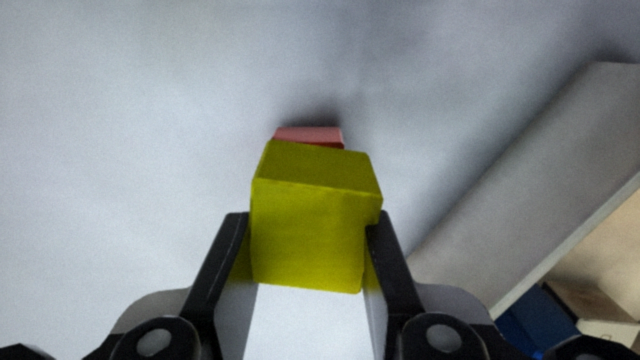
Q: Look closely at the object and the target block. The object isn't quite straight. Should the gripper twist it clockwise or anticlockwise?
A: anticlockwise
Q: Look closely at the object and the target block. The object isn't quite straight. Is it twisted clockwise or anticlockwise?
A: clockwise
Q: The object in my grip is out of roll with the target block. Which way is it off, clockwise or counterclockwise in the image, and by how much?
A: Clockwise, by 9°.
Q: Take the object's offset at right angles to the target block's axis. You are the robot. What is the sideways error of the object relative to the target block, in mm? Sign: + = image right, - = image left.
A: +2.5 mm
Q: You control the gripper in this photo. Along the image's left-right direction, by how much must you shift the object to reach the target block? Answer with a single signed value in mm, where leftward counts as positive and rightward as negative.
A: +2.5 mm
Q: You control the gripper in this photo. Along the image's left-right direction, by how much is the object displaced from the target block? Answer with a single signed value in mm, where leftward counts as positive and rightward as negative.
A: -2.5 mm
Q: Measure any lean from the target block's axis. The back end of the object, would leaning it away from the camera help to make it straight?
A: No
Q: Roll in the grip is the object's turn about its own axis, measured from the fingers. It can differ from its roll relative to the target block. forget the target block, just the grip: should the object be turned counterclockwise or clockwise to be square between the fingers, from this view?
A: counterclockwise
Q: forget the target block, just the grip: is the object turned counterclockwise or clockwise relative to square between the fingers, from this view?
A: clockwise
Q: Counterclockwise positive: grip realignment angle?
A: +10°
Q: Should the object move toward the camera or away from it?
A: away
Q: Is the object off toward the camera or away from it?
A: toward
